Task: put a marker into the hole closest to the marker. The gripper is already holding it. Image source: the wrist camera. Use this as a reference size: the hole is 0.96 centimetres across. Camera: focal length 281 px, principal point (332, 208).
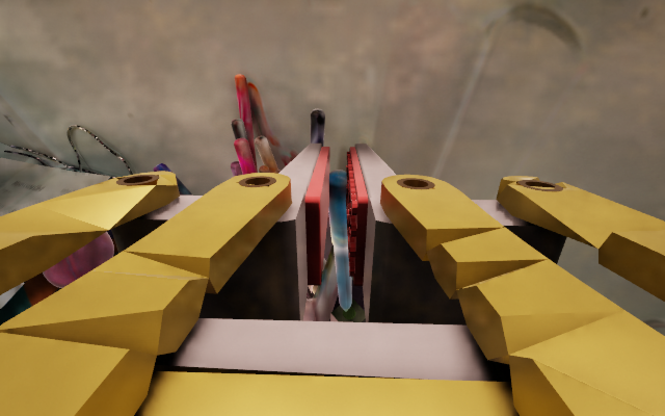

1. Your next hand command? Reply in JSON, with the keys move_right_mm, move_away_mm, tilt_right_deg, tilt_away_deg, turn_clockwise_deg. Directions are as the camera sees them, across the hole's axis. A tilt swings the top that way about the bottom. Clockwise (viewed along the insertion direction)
{"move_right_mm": 2.5, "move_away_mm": 0.8, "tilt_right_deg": 4, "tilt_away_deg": 1, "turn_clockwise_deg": 0}
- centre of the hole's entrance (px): (349, 313)
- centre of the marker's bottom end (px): (346, 310)
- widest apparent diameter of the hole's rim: 14 px
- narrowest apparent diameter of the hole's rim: 13 px
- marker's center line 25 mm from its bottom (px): (345, 295)
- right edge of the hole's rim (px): (355, 314)
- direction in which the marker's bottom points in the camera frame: [0.06, 0.66, 0.75]
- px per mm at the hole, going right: 1.4
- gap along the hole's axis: 5.1 mm
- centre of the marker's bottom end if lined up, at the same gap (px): (349, 310)
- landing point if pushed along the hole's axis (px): (345, 313)
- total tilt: 4°
